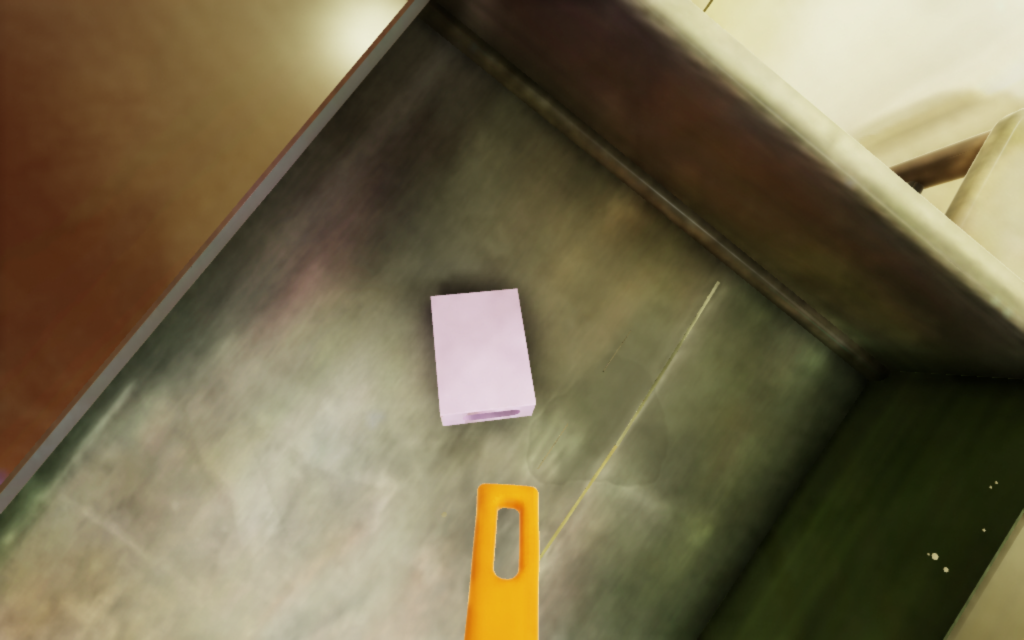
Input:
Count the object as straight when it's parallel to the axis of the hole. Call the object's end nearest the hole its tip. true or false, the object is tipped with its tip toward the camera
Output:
false
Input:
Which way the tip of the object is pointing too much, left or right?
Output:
It points too much to the right.
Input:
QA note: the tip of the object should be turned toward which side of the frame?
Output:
Left
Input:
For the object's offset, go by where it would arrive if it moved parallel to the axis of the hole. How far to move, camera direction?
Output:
3.9 mm away from the camera.
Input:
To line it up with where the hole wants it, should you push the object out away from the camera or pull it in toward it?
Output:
Push out
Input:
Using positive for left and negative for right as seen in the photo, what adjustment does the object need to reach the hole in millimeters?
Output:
+2.7 mm
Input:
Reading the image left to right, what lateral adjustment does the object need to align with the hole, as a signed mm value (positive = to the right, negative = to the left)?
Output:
-2.7 mm
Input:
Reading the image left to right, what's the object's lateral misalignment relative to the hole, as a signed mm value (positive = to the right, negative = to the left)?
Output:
+2.7 mm
